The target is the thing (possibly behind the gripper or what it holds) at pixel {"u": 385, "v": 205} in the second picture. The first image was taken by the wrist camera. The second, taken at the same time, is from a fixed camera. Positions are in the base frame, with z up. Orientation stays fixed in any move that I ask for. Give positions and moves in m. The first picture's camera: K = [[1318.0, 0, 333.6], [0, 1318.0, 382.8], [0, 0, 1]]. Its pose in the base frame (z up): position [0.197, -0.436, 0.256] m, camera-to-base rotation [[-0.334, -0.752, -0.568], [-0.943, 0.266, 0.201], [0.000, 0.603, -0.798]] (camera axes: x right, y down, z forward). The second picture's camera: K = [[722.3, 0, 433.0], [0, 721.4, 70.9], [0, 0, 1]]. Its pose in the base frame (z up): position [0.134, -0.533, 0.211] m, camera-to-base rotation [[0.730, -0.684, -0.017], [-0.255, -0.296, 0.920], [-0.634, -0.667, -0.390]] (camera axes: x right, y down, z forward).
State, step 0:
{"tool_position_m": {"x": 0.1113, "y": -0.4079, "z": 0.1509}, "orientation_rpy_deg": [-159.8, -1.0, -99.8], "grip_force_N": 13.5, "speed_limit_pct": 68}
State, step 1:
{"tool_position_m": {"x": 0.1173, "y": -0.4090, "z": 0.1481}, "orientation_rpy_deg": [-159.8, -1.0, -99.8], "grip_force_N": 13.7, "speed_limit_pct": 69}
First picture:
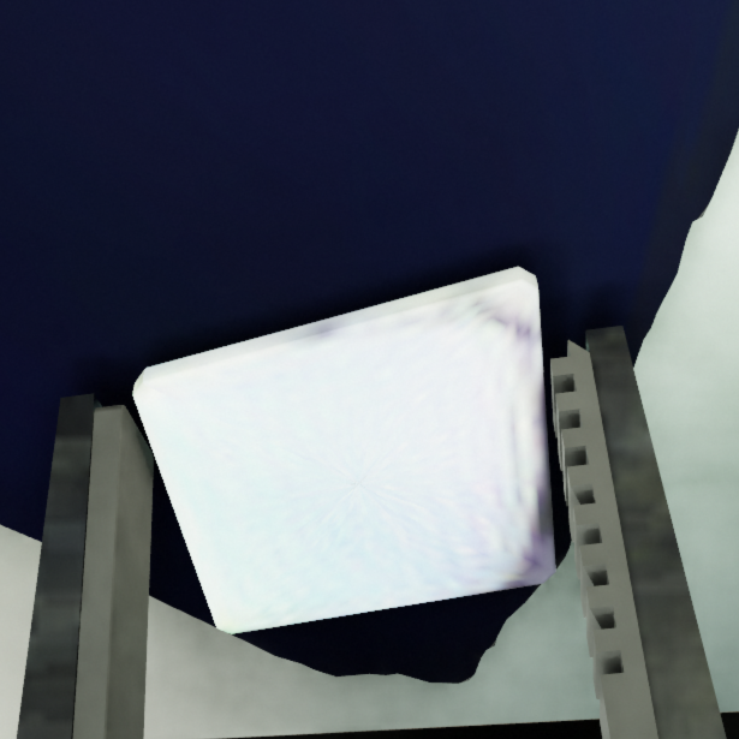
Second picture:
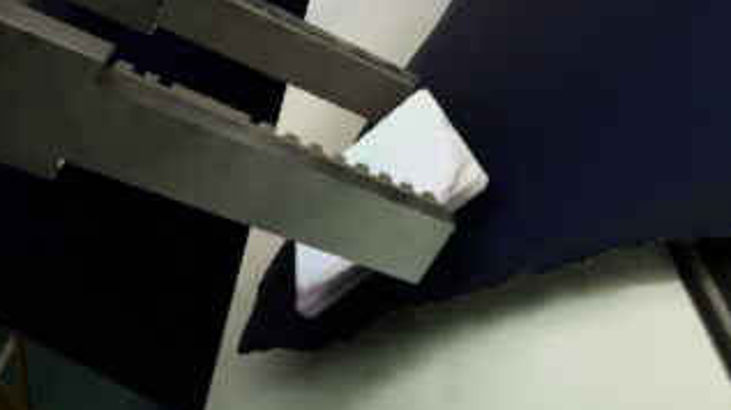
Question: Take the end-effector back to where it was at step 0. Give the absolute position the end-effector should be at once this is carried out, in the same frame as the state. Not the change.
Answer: {"x": 0.1113, "y": -0.4079, "z": 0.1509}
